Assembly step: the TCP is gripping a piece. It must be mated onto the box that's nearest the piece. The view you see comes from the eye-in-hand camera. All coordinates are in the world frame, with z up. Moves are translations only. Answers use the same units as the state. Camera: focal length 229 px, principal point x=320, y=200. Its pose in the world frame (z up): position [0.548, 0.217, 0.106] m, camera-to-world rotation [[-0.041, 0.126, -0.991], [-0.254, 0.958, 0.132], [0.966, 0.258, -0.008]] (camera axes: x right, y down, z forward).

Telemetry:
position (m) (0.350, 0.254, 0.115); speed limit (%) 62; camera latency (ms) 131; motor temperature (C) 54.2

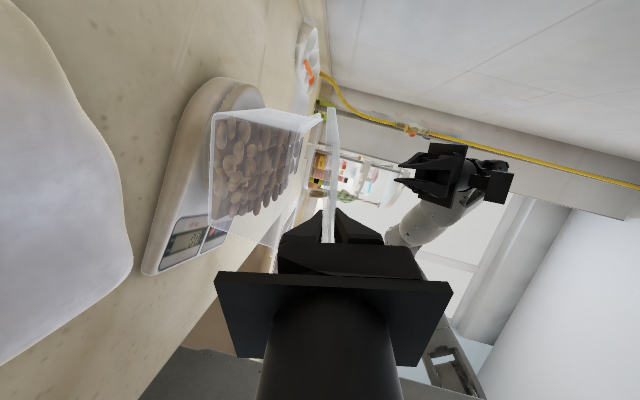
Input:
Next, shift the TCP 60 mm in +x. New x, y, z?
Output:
(0.410, 0.254, 0.115)
